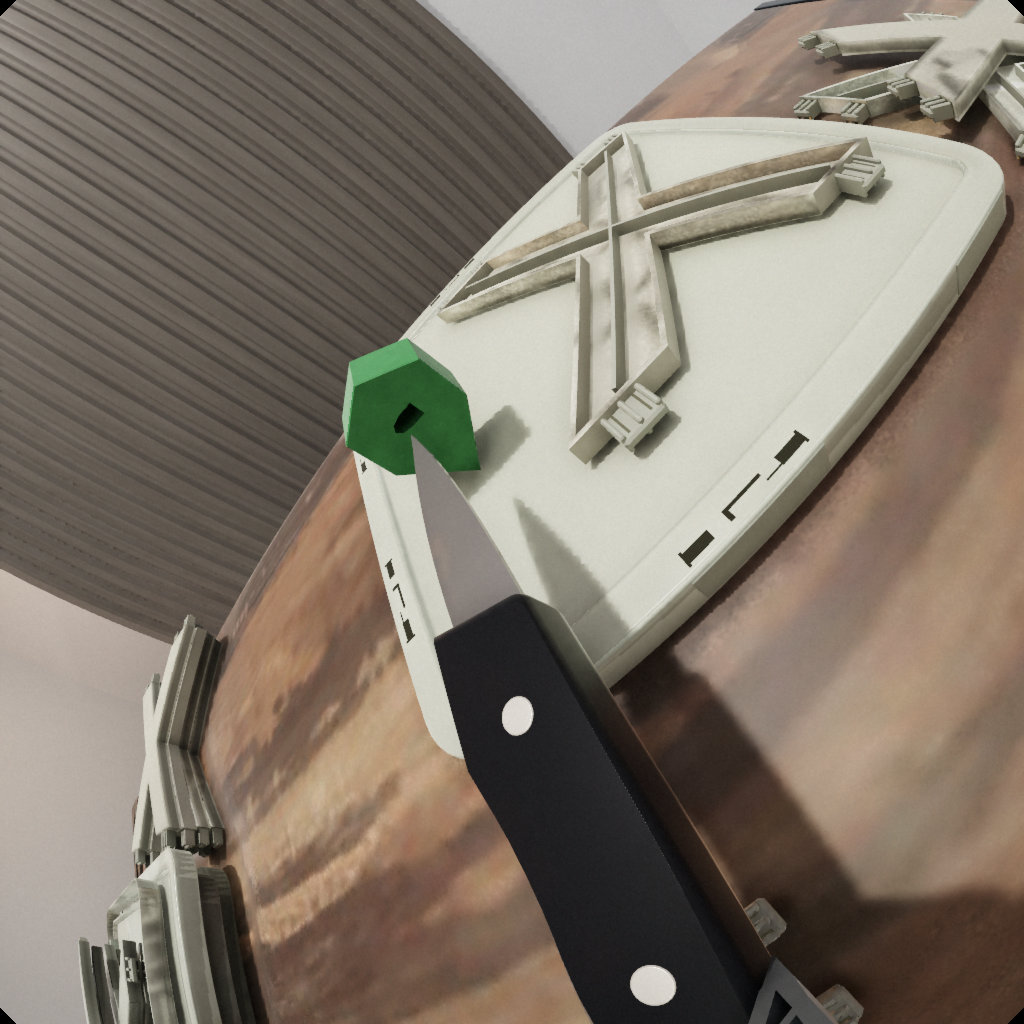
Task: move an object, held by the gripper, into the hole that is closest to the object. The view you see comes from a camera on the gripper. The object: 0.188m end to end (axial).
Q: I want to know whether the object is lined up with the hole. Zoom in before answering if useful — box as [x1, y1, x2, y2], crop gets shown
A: [330, 340, 490, 500]
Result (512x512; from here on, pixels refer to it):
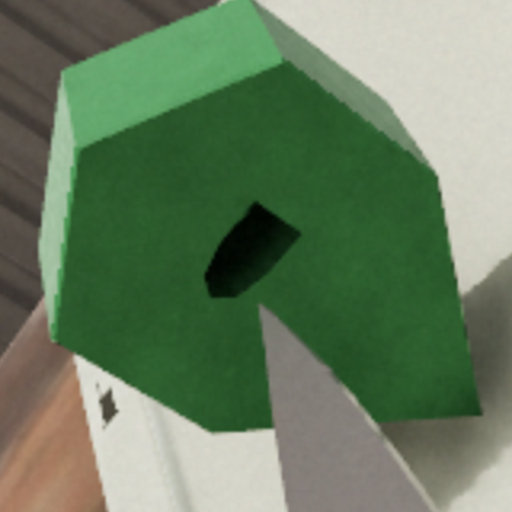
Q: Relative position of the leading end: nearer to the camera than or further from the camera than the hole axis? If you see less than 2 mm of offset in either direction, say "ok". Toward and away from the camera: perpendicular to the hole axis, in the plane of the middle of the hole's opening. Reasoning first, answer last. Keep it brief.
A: Leading end at (263,307), hole at (244,258)
Gap along the axis ≈ 15.4 mm
Pushed straight in, it lands at (234,231)
Its miss has a component of 28.0 px nearer to the camera
Scale that way ≈ 9.12 px/mm
Offset = 28.0 / 9.12 = 3.1 mm
Final answer: Nearer
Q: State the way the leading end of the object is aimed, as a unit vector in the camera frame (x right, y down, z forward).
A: [-0.34, -0.59, 0.73]
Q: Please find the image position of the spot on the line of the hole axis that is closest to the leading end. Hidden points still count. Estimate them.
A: (273,334)
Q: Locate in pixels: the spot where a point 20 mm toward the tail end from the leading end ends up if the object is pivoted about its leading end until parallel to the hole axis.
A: (310,428)
